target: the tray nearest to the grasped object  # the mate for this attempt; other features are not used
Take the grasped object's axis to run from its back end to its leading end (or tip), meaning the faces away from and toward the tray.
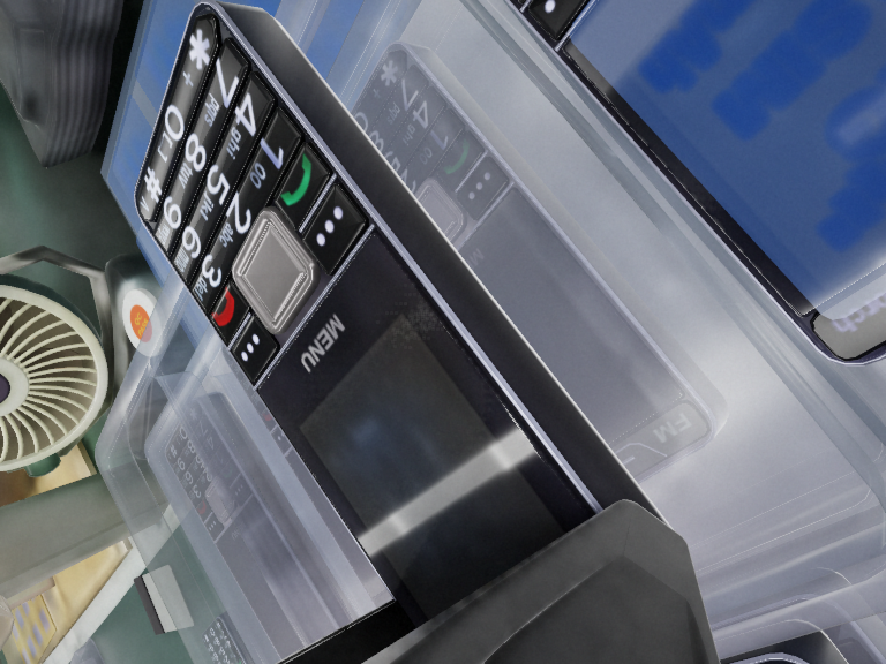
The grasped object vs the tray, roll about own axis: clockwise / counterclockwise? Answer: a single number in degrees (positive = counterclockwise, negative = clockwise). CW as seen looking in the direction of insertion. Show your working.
Across its leading end, its midline runs from [227, 113] to [586, 605]
Matched to the tray, that would run from [224, 121] to [594, 602]
So it's rolled about 2° clockwise
Answer: -2

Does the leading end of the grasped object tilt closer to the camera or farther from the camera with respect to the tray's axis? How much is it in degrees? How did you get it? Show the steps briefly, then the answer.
Leading end at [391, 338]
10 mm back along its center line: [353, 354]
If it were straight, that would be at [351, 350]
The difference has a component of 0.5 px closer to the camera
At about 3.75 px/mm, that's 0.5 / 3.75 = 0.1 mm
Its back end leans asin(0.1 / 10) = 1° that way, so its leading end points farther from the camera
Answer: 1° farther

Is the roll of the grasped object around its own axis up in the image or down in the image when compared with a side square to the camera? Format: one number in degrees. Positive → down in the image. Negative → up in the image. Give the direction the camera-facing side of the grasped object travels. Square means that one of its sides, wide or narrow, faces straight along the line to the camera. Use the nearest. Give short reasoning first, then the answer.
Across its leading end, its midline runs from [227, 113] to [586, 605]
Square to the camera, that would run from [264, 52] to [514, 616]
So it's rolled about 17° up in the image
Answer: -17

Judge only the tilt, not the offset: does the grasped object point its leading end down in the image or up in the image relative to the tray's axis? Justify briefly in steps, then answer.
Leading end at [391, 338]
10 mm back along its center line: [353, 354]
If it were straight, that would be at [351, 350]
The difference has a component of 4.4 px down in the image
At about 5.76 px/mm, that's 4.4 / 5.76 = 0.8 mm
Its back end leans asin(0.8 / 10) = 5° that way, so its leading end points up in the image
Answer: up

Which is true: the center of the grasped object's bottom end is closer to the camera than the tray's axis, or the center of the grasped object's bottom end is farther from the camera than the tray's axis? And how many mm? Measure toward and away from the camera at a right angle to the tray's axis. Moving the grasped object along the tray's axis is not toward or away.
3.2 mm farther

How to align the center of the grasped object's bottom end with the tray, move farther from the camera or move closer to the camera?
closer
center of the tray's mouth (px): [459, 311]
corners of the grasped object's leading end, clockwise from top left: [271, 5], [705, 562], [498, 637], [192, 196]
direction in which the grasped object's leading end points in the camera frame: [0.59, -0.28, 0.76]
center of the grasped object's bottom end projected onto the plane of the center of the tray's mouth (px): [449, 319]
